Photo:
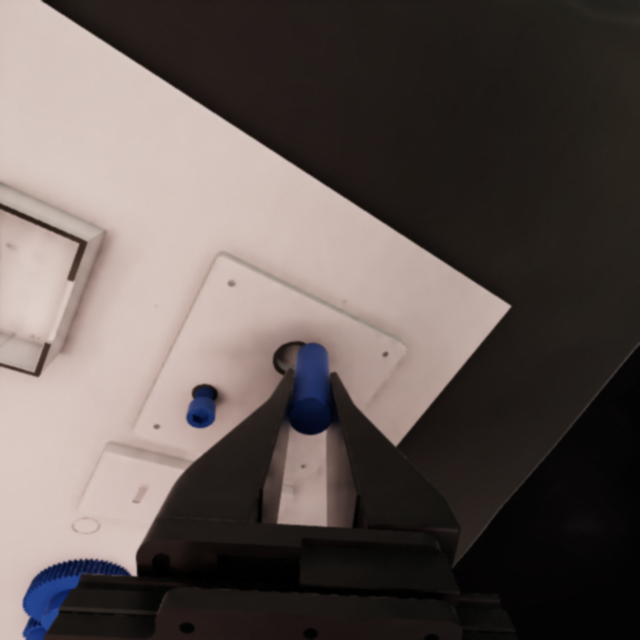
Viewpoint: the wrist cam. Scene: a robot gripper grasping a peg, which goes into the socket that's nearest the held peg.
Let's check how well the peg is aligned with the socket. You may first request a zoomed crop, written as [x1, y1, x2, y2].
[210, 310, 370, 470]
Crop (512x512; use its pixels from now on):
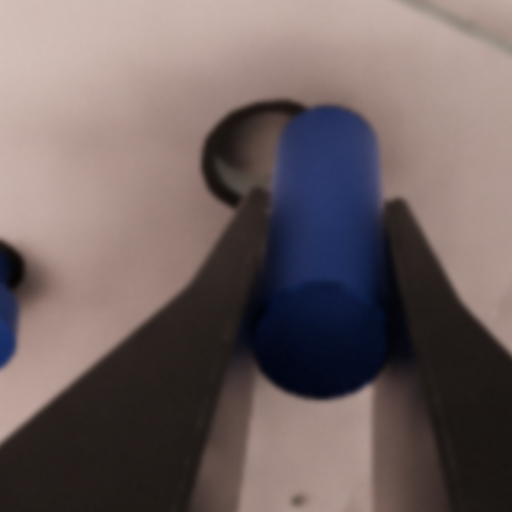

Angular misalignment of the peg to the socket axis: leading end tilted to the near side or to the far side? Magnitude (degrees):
9° to the far side

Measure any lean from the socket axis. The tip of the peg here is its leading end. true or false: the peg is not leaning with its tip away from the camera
false

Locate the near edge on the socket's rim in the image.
[255, 114]

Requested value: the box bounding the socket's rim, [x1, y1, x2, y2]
[215, 112, 320, 202]

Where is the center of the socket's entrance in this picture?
[268, 158]

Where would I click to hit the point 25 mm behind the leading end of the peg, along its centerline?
[325, 233]

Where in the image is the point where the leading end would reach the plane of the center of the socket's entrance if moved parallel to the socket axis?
[320, 127]

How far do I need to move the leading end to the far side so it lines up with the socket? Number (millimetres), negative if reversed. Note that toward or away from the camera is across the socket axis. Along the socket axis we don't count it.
3.0

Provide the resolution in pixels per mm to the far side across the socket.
5.2

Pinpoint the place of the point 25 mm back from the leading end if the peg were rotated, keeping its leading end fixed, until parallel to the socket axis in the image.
[359, 249]

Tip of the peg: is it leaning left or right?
Right.

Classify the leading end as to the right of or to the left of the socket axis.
Right

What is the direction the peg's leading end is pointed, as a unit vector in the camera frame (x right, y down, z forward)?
[-0.01, -0.34, 0.94]

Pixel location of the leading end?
[328, 151]

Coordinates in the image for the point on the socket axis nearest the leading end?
[274, 182]
